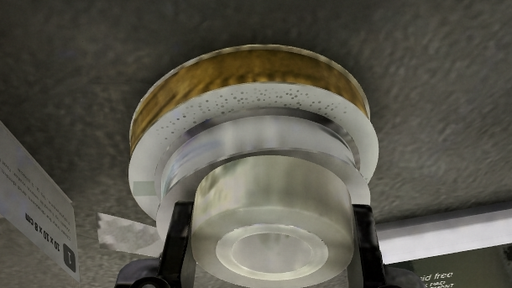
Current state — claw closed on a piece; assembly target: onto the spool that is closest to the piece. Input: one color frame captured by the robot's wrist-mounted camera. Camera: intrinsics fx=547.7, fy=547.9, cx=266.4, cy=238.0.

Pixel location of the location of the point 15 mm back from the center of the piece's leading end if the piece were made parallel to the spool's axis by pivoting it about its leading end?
(275, 242)

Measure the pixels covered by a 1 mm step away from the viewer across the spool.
1.4

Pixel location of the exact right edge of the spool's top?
(371, 204)

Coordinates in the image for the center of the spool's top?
(264, 220)

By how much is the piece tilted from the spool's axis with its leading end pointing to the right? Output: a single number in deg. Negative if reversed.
8.8

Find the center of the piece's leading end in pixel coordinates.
(270, 204)

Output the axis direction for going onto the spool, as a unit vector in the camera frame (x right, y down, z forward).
[-0.13, -0.86, 0.50]

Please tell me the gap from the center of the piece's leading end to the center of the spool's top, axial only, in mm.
8 mm

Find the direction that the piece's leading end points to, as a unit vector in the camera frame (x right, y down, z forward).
[0.03, -0.85, 0.52]

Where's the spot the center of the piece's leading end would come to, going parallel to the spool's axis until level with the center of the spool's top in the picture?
(267, 186)

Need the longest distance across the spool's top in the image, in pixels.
217 px

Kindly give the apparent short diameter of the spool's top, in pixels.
116 px

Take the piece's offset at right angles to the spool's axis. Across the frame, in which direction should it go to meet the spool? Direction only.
left

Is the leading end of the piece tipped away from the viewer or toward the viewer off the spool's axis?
Away

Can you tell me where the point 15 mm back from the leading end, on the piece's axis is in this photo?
(268, 242)

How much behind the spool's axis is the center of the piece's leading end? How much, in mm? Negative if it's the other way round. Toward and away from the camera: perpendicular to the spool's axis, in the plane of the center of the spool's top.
-22

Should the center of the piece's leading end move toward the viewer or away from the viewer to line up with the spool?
Away

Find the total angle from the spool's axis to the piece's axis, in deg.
9.1°
